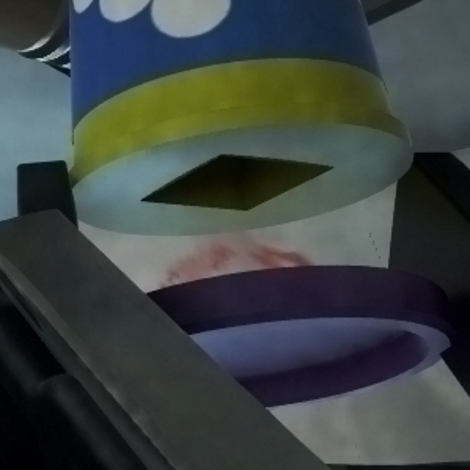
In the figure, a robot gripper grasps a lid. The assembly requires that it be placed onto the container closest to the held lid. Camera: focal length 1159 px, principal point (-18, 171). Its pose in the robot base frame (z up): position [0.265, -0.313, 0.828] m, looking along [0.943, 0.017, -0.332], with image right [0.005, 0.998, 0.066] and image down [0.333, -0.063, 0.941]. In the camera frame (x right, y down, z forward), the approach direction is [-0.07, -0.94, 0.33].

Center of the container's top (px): (235, 187)
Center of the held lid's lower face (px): (247, 329)
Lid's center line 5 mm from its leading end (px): (253, 365)
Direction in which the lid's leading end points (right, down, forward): [-0.07, -0.91, 0.41]
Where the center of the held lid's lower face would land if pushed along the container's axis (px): (227, 189)

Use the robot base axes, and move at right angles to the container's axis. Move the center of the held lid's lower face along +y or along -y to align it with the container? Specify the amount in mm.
+y, 1 mm

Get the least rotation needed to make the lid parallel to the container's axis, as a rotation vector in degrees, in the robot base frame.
[0, 5, 0]

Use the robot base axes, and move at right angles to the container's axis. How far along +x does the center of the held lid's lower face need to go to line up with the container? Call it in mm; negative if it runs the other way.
-1

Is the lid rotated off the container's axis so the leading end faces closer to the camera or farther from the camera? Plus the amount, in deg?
Farther, 5.0°

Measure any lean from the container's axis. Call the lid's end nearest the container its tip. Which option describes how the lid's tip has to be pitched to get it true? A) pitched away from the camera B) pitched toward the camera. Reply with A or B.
B

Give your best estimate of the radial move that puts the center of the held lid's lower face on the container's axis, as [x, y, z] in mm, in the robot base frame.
[-0.8, 0.9, 0.0]
